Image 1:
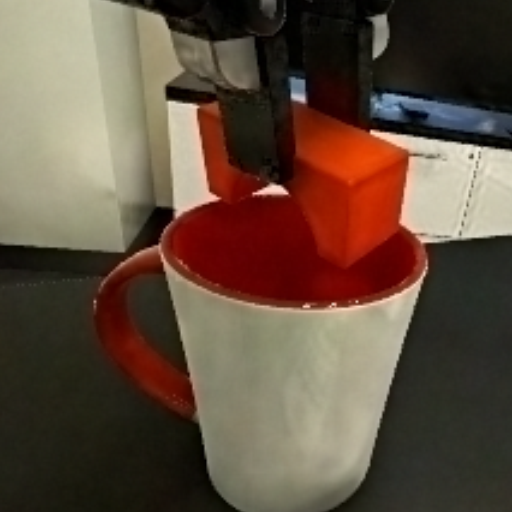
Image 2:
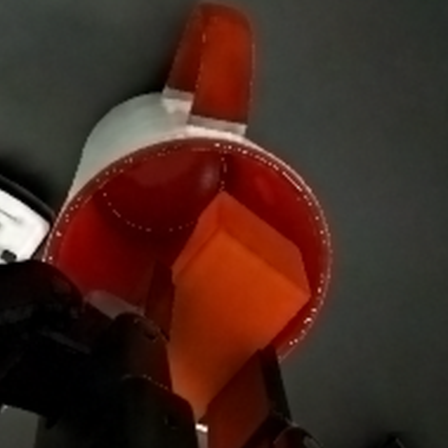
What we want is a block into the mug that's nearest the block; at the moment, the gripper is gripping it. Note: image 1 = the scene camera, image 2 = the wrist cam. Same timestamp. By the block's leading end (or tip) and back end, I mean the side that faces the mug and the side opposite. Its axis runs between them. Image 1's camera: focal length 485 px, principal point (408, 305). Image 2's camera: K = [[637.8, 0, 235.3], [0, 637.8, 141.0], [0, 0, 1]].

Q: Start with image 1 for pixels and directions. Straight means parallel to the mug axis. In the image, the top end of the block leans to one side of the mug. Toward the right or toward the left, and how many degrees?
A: Toward the left, 2.7°
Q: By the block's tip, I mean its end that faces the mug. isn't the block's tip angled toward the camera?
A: no
